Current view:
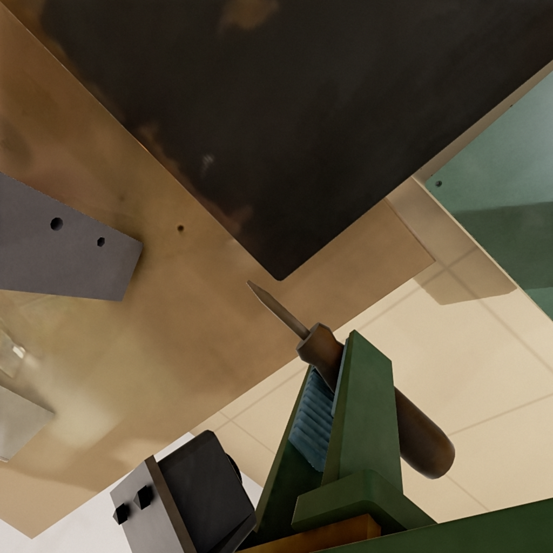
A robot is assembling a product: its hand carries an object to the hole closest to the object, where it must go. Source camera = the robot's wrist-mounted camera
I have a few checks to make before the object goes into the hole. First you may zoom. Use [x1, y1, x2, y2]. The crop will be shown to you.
[0, 80, 330, 410]
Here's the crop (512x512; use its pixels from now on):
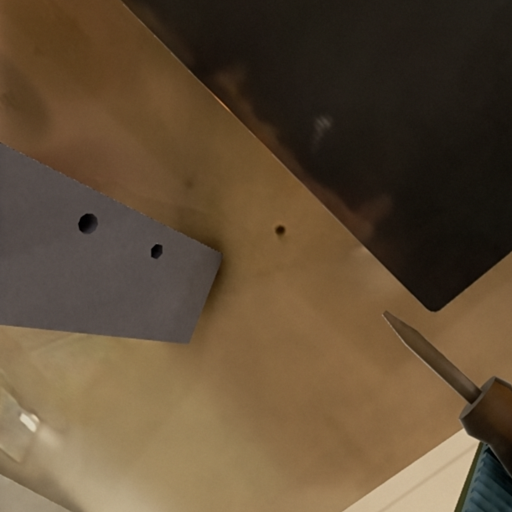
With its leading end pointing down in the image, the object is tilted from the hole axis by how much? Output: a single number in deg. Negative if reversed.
-25
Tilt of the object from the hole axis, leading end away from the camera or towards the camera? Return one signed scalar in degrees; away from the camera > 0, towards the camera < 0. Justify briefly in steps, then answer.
If it were straight, the object would be seen about 79° from end-on
It's seen about 83° from end-on
Its tail end leans 83 - 79 = 4° away from the camera, so its leading end points towards the camera
Answer: -4
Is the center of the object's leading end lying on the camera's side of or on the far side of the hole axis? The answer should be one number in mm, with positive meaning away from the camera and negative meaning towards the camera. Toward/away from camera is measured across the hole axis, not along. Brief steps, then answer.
Leading end at [384, 312], hole at [88, 223]
Gap along the axis ≈ 102.5 mm
Pushed straight in, it lands at [107, 224]
Its miss has a component of 18.0 px away from the camera
Scale that way ≈ 2.52 px/mm
Offset = 18.0 / 2.52 = 7.1 mm
Answer: 7.1
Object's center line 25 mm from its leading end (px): [441, 365]
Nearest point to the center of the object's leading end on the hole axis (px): [378, 316]
